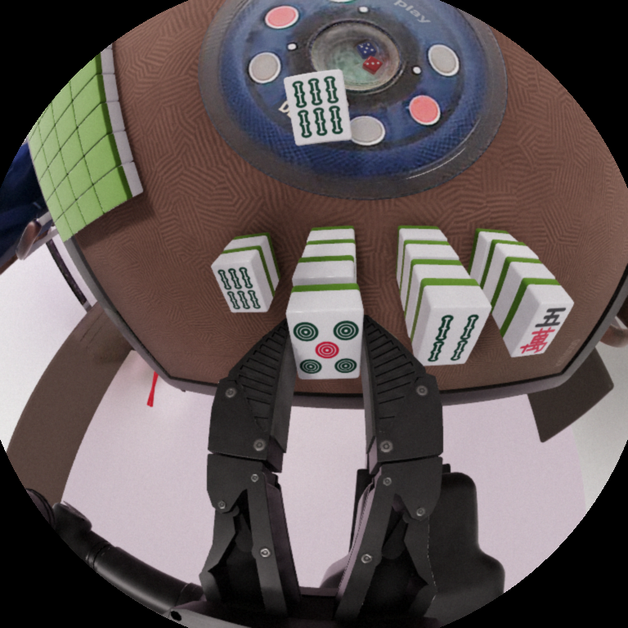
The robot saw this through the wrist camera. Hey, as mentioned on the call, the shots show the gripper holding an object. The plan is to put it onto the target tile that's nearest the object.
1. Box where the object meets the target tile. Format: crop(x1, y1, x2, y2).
crop(250, 230, 400, 380)
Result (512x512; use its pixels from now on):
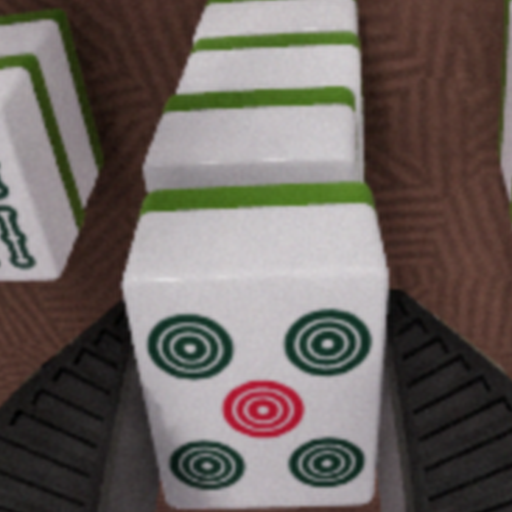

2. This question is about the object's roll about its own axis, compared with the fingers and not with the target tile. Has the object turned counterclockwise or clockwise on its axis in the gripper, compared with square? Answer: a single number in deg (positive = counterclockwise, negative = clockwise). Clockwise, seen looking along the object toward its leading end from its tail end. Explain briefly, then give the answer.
Across its leading end, its midline runs from (162, 311) to (368, 304)
Square in the fingers, that would run from (162, 311) to (368, 303)
So it's rolled about 0°
Answer: 0

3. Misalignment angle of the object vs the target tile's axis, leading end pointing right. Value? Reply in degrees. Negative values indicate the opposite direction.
-4

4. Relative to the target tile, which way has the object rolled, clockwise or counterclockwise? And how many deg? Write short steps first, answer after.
Across its leading end, its midline runs from (162, 311) to (368, 304)
Matched to the target tile, that would run from (162, 314) to (368, 300)
So it's rolled about 2° clockwise
Answer: 2 degrees clockwise

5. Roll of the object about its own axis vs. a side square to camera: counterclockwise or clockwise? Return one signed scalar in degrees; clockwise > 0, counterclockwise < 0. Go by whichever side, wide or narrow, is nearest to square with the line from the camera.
-4

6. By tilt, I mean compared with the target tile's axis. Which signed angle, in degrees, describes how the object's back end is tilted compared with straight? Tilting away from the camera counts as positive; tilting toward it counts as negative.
-7°

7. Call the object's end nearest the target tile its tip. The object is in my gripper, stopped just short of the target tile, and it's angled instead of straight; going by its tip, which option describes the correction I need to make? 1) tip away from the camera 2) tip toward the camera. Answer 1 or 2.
2
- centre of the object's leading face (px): (264, 307)
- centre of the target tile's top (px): (260, 273)
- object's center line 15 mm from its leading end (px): (263, 365)
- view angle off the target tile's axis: 42 degrees
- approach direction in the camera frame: [0.14, -0.68, 0.72]
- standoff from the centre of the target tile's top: 9.0 mm
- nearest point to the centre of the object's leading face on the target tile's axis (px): (255, 308)
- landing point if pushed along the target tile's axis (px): (269, 273)
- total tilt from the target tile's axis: 8 degrees
